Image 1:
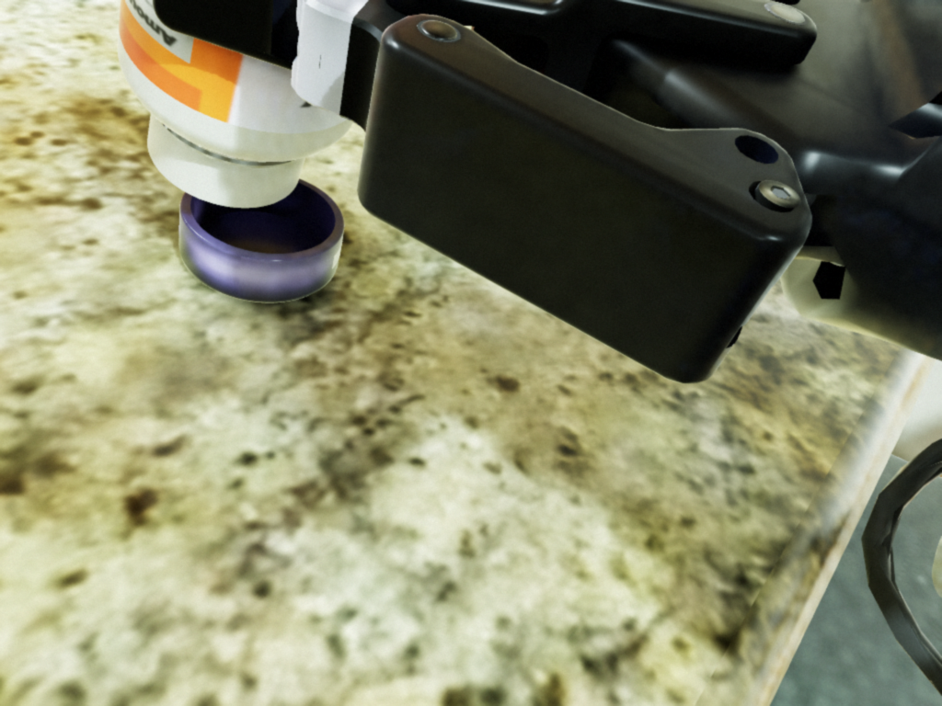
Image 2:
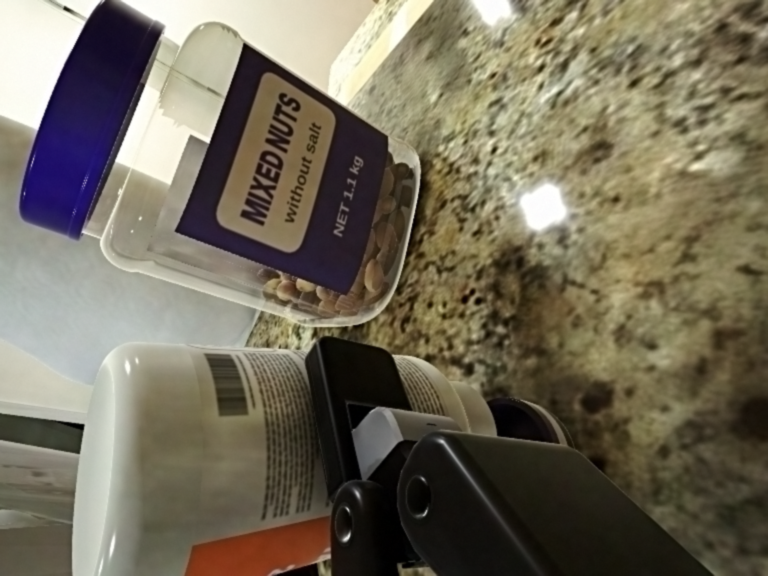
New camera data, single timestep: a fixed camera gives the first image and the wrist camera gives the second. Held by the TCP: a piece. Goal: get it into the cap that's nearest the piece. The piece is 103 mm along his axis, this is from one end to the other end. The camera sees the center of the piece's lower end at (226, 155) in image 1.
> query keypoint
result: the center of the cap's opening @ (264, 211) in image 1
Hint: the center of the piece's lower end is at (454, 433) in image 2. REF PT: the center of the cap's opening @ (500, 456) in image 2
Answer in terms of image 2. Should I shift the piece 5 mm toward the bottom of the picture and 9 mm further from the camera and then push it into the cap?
No. That move goes the wrong way. Swing the piece's rear end 11.2° toward the top of the picture and 2.3° further from the camera, pivoting on its leading end. Move the piece 5 mm toward the bottom of the picture and 9 mm nearer to the camera. Then guide it straight in.
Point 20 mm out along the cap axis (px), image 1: (271, 139)
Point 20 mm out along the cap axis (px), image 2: (459, 449)
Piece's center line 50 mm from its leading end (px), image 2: (328, 447)
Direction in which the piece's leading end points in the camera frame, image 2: [0.77, 0.13, 0.62]
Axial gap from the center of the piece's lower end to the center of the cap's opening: 14 mm
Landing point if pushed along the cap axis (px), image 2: (481, 438)
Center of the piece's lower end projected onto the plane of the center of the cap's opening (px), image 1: (223, 204)
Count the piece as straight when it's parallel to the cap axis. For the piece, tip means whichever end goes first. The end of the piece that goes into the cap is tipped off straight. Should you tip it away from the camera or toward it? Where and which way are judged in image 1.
toward
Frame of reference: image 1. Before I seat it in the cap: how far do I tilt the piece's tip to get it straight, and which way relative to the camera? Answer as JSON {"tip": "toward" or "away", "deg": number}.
{"tip": "toward", "deg": 9.2}
